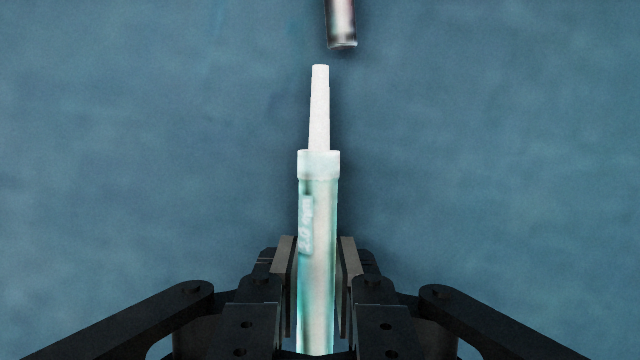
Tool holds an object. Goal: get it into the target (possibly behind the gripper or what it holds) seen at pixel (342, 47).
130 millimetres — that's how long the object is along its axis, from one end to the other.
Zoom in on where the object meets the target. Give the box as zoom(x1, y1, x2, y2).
zoom(240, 20, 380, 160)
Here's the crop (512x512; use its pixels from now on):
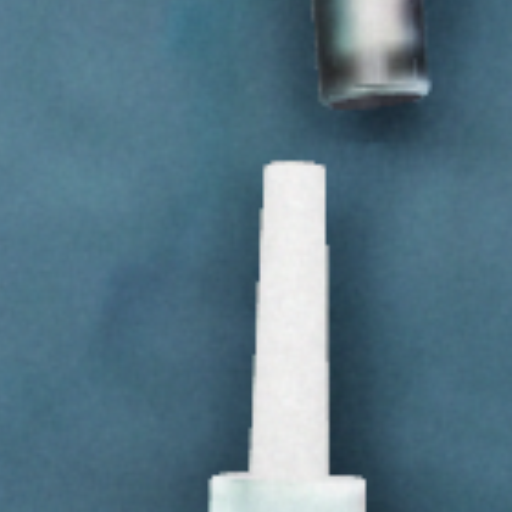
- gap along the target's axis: 6 mm
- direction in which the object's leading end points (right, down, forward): [0.02, -0.99, -0.14]
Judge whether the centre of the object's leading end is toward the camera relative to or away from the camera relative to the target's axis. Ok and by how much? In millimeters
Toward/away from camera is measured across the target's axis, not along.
Hard to tell from this view: probably between 7 mm toward and 5 mm away. I'd look again from closer, or from another side.
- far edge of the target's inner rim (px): (374, 107)
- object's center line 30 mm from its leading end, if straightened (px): (320, 467)
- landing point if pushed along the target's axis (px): (289, 106)
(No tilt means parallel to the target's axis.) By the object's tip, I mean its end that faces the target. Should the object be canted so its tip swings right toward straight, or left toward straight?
Left
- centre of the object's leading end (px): (295, 167)
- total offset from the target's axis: 9 mm
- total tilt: 7°
